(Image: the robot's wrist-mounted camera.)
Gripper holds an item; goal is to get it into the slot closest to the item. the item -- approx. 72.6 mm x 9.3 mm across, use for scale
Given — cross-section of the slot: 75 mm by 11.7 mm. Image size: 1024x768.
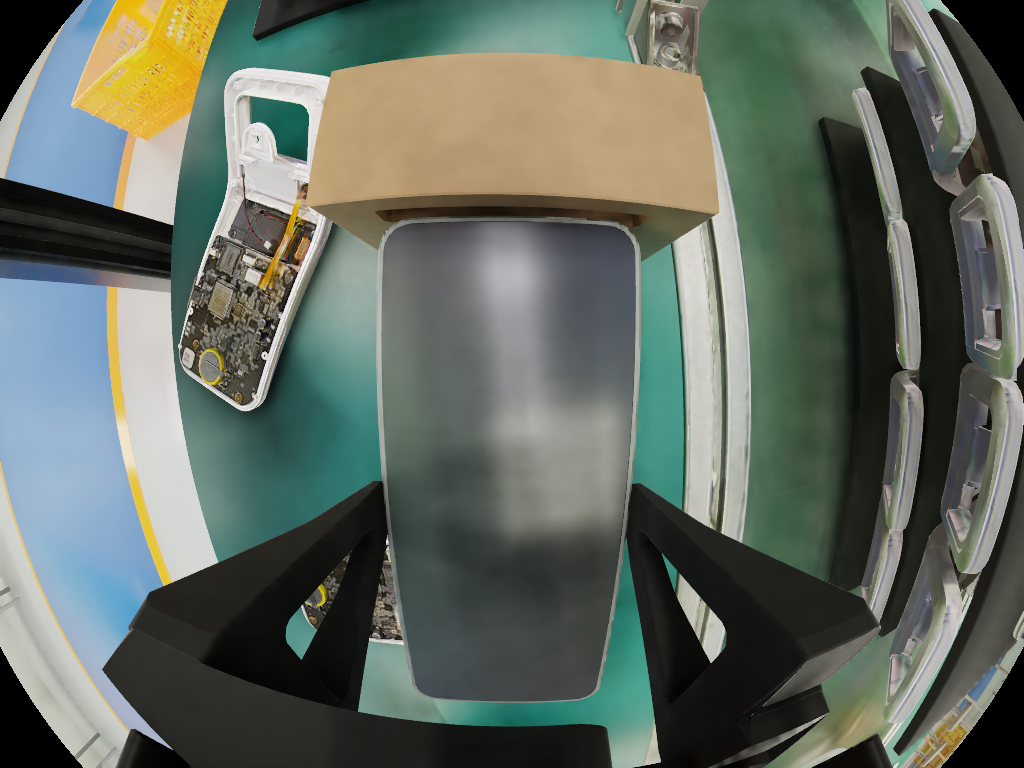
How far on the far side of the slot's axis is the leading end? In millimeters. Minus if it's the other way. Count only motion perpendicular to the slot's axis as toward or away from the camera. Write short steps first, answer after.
Leading end at [509, 219], slot at [510, 213]
Gap along the axis ≈ 1.2 mm
Pushed straight in, it lands at [509, 215]
Its miss has a component of 2.4 px farther from the camera
Scale that way ≈ 1.12 px/mm
Offset = 2.4 / 1.12 = 2.1 mm
=> 2.1
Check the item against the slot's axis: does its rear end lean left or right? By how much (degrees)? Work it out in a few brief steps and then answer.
Leading end at [509, 219]
50 mm back along its center line: [507, 397]
If it were straight, that would be at [504, 398]
The difference has a component of 2.9 px right
At about 3.62 px/mm, that's 2.9 / 3.62 = 0.8 mm
Its rear end leans asin(0.8 / 50) = 1° that way, so its leading end points left
=> Right, 1 degree
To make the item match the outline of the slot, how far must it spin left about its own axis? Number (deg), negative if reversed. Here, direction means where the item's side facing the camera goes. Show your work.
Across its leading end, its midline runs from [397, 222] to [622, 225]
Matched to the slot, that would run from [398, 223] to [622, 224]
So it's rolled about 1° right
=> 1
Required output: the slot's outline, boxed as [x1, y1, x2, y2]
[372, 210, 649, 227]
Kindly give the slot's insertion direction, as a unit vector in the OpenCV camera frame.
[0.03, -0.99, -0.10]
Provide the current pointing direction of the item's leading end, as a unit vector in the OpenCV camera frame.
[0.01, -0.99, -0.11]
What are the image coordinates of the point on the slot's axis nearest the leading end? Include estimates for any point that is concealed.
[510, 217]
